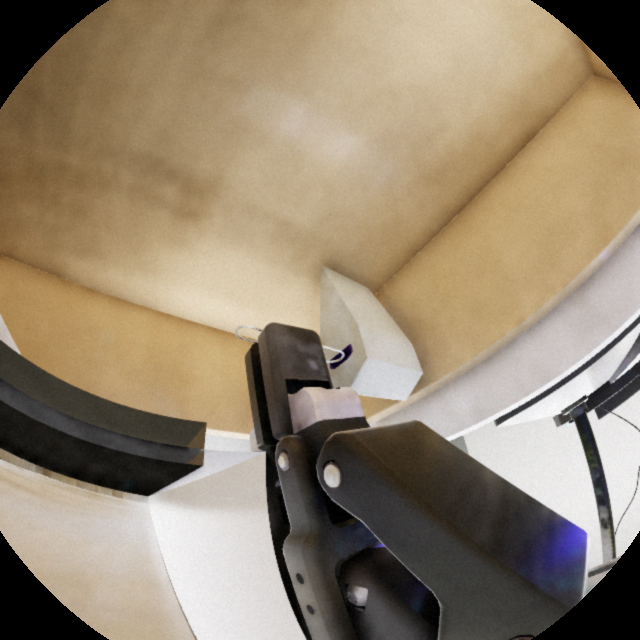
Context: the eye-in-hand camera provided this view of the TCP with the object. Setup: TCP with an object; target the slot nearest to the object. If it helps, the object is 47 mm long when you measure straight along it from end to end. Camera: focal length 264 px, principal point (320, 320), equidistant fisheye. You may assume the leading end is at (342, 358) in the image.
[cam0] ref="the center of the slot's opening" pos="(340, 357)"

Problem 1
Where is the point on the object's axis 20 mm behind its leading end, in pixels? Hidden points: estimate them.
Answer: (302, 347)

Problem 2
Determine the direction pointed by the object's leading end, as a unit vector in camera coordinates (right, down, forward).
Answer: [0.81, 0.30, 0.51]

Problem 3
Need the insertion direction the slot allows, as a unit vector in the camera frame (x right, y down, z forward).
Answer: [0.81, 0.29, 0.51]

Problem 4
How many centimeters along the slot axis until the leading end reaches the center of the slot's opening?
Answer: 0.27 cm

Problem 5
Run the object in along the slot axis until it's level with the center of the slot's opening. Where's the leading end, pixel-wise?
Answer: (346, 360)

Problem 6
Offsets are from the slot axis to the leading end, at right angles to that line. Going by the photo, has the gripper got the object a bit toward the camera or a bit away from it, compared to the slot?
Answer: A bit toward the camera, 4.5 mm.

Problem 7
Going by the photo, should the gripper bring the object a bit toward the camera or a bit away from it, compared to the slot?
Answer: A bit away from the camera, 4.5 mm.
